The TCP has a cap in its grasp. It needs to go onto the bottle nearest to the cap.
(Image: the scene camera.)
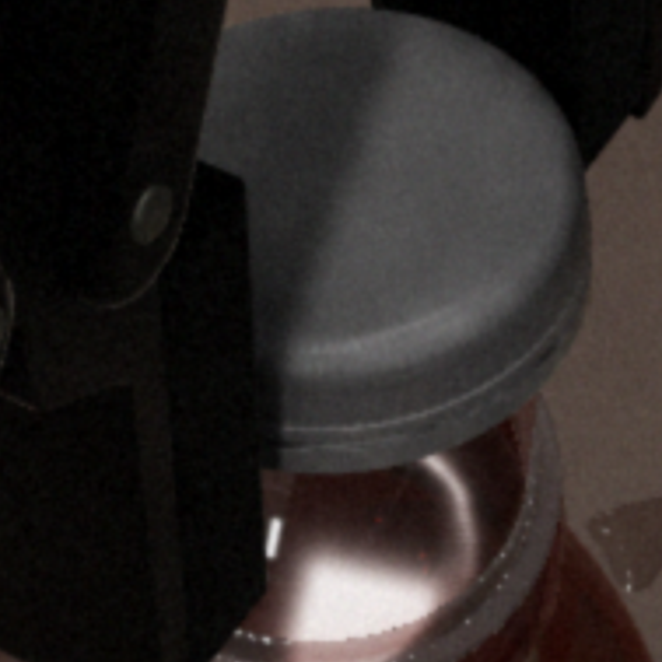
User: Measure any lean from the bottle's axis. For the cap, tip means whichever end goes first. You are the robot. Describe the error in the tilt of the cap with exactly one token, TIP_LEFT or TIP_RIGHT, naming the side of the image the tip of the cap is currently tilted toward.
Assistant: TIP_RIGHT

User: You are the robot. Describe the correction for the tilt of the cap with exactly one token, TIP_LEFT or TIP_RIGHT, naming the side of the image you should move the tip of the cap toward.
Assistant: TIP_LEFT

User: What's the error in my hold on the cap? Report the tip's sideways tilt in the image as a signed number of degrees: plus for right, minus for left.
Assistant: 5°

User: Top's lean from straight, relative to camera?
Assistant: 10° away from the camera.

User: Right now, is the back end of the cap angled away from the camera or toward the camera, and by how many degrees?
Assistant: Away from the camera, 10 degrees

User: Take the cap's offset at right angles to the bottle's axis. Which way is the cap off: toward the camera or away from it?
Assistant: Away from the camera, 5.8 mm.

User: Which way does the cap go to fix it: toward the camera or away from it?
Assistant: Toward the camera, 5.8 mm.

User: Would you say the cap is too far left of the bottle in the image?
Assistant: No

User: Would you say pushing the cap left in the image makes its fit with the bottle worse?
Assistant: No
